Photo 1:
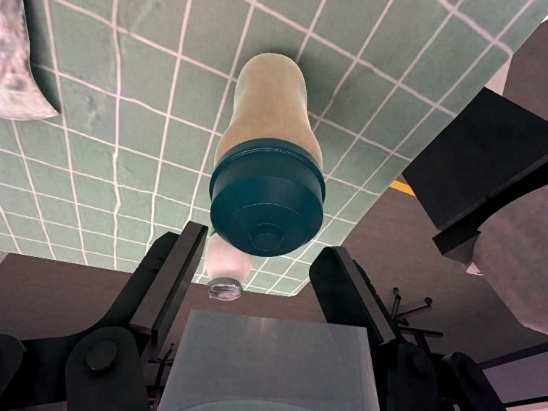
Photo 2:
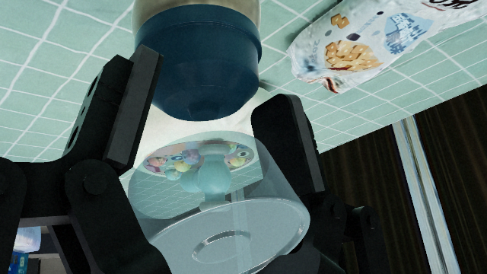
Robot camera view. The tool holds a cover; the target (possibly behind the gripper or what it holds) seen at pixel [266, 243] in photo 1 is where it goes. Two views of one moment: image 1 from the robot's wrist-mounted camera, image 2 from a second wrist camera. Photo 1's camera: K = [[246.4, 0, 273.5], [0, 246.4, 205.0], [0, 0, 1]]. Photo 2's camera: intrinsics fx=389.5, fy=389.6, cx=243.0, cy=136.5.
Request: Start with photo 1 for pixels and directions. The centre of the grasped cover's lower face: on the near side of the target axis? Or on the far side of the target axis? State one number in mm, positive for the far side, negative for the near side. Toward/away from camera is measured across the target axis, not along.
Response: 2.5

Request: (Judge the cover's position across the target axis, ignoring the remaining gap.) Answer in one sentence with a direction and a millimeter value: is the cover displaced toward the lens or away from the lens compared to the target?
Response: It is displaced 2.5 mm away from the lens.
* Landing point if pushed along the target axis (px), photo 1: (275, 247)
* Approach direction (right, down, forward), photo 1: [-0.01, -0.69, 0.72]
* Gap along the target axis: 24.7 mm
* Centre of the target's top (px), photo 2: (204, 116)
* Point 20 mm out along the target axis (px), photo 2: (208, 168)

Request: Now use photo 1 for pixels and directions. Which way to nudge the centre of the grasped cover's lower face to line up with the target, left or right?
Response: Left
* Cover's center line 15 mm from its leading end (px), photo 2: (213, 219)
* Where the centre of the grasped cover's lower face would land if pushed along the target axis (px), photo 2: (197, 112)

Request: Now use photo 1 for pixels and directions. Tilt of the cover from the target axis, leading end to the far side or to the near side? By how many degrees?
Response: 21.2° to the near side

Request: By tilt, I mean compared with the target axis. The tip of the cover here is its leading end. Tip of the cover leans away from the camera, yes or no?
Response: No
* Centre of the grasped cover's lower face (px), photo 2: (202, 180)
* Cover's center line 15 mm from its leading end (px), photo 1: (271, 381)
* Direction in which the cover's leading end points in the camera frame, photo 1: [0.09, -0.90, 0.42]
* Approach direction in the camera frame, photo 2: [-0.11, -0.93, 0.36]
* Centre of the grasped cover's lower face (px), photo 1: (277, 318)
